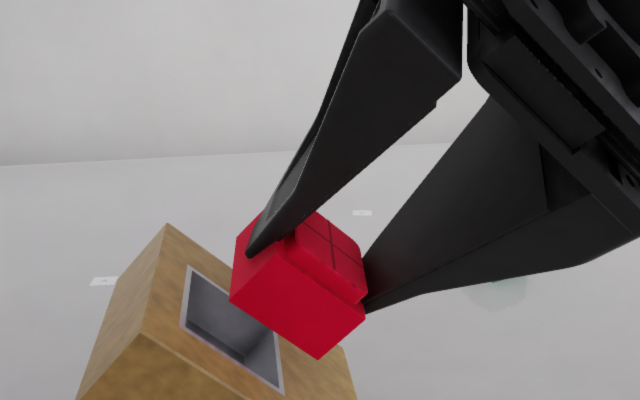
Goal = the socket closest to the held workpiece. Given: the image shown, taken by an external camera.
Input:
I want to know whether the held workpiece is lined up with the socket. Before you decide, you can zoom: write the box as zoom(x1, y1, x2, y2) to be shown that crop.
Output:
zoom(160, 160, 400, 400)
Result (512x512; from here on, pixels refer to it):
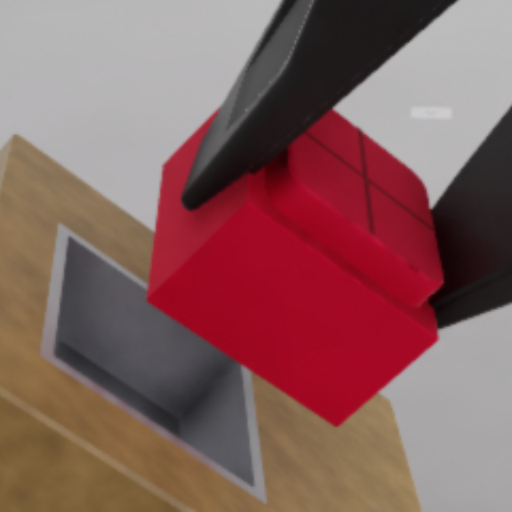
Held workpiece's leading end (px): (245, 290)
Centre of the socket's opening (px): (156, 355)
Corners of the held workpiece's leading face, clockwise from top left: (162, 164), (327, 282), (337, 429), (145, 301)
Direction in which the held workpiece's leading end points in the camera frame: [-0.68, 0.66, 0.32]
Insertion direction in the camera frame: [-0.67, 0.72, 0.18]
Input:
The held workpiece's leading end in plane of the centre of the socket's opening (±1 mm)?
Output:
No
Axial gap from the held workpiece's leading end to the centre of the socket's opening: 15.1 mm
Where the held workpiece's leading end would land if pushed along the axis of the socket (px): (174, 366)
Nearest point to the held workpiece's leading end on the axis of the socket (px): (228, 278)
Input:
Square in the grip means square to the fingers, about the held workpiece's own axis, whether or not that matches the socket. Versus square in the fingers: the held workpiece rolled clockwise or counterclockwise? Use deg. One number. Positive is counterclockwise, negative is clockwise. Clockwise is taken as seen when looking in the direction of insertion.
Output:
1
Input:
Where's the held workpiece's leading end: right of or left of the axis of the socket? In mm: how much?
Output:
2.9 mm right
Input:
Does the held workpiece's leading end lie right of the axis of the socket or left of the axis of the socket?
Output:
Right
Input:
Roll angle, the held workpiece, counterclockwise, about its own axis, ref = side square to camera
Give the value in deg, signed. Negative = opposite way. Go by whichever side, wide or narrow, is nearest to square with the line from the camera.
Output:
26
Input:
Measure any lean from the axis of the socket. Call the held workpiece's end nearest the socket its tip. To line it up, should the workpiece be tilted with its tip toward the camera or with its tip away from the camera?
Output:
Tilt it 8° with its tip toward the camera.
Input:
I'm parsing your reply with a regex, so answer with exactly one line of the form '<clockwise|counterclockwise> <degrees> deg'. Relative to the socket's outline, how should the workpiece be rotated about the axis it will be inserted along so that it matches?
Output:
clockwise 2 deg
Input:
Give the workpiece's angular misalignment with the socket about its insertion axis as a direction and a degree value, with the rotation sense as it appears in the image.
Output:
anticlockwise 2 deg
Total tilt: 9°
